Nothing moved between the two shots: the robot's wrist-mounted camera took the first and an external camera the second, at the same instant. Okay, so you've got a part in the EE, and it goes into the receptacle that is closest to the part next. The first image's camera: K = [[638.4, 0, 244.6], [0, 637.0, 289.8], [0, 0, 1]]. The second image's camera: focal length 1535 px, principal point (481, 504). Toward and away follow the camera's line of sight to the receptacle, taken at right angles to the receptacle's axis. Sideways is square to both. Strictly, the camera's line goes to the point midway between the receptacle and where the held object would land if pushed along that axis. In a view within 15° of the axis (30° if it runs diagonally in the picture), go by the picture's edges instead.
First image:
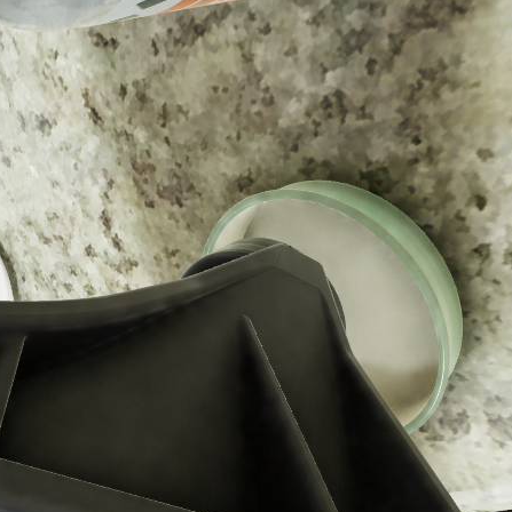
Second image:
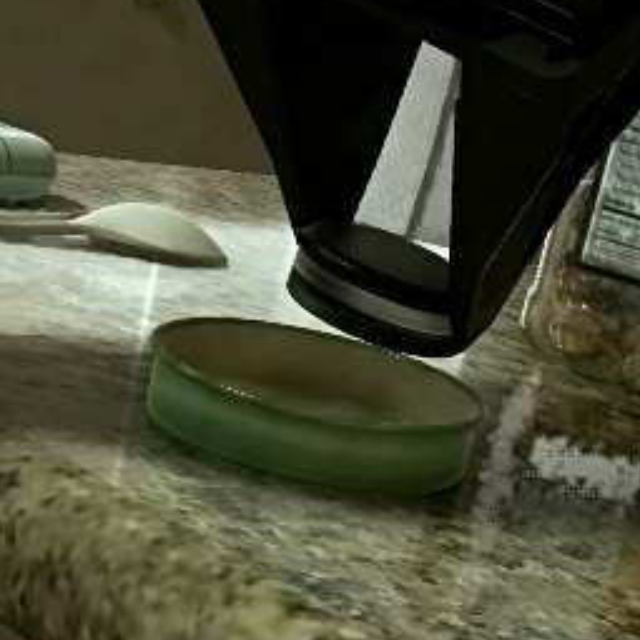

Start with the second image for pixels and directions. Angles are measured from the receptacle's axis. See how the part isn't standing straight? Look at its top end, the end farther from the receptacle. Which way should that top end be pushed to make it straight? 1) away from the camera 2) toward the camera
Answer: 1
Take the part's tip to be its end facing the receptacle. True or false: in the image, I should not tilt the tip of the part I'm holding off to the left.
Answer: True
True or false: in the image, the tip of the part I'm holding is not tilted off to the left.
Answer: False
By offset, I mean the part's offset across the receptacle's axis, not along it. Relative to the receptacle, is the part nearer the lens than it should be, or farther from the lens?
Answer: Farther
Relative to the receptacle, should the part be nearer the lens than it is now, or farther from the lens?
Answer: Nearer
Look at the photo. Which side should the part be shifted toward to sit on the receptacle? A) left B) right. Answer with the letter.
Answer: A
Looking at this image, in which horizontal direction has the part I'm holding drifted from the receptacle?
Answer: To the right.
